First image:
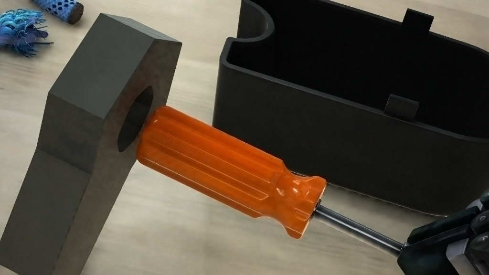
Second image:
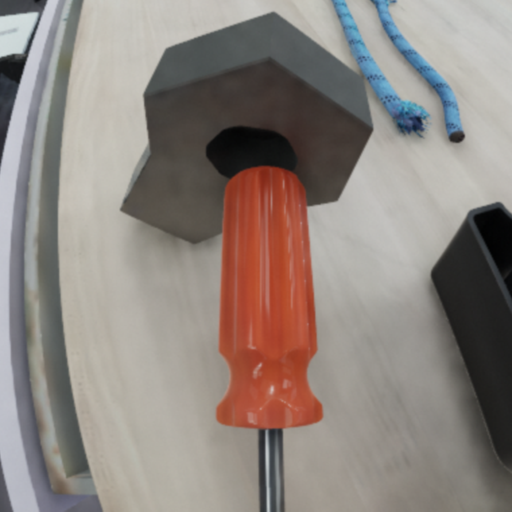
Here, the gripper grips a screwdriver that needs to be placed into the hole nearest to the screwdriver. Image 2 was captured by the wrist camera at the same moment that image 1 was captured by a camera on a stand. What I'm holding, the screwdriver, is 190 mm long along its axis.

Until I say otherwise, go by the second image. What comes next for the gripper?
Swing the screwdriver's tail end 5° left and 4° toward the camera, pivoting on its leading end. Shift the screwdriver 6 mm left and 9 mm toward the camera. Then slide it straight in.
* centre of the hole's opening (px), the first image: (135, 119)
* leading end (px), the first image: (146, 130)
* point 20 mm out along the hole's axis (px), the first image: (174, 137)
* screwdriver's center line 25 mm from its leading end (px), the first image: (194, 153)
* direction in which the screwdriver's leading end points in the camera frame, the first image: [-0.90, -0.43, 0.09]
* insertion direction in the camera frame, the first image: [-0.88, -0.42, 0.20]
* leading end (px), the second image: (264, 182)
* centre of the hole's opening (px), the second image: (251, 157)
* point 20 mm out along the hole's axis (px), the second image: (245, 204)
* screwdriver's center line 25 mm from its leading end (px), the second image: (265, 244)
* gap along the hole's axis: 4 mm
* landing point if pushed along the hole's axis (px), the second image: (265, 173)
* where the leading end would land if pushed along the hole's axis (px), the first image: (138, 126)
